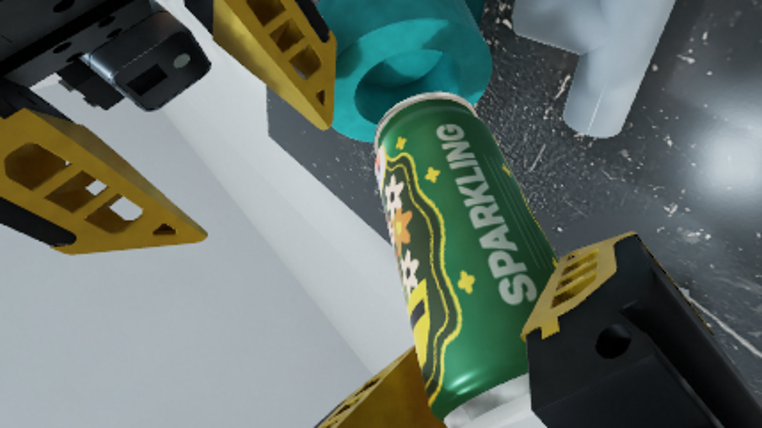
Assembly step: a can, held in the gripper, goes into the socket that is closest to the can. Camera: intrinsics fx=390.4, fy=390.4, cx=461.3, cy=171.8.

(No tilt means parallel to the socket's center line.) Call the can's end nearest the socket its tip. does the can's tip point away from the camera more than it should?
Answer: yes

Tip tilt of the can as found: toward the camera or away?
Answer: As found, the tip is tilted 13° away from the camera.

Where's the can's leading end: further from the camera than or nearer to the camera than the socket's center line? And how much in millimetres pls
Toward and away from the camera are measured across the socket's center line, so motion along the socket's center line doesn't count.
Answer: Nearer, 5.0 mm
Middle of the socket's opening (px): (410, 92)
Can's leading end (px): (427, 135)
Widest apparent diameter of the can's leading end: 107 px
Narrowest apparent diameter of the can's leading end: 77 px
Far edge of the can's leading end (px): (439, 168)
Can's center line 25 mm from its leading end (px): (441, 172)
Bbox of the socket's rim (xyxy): [354, 49, 463, 127]
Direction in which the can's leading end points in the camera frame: [-0.30, -0.72, 0.62]
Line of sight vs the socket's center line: 52°
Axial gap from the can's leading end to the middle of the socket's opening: 32.3 mm
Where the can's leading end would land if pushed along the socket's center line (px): (409, 86)
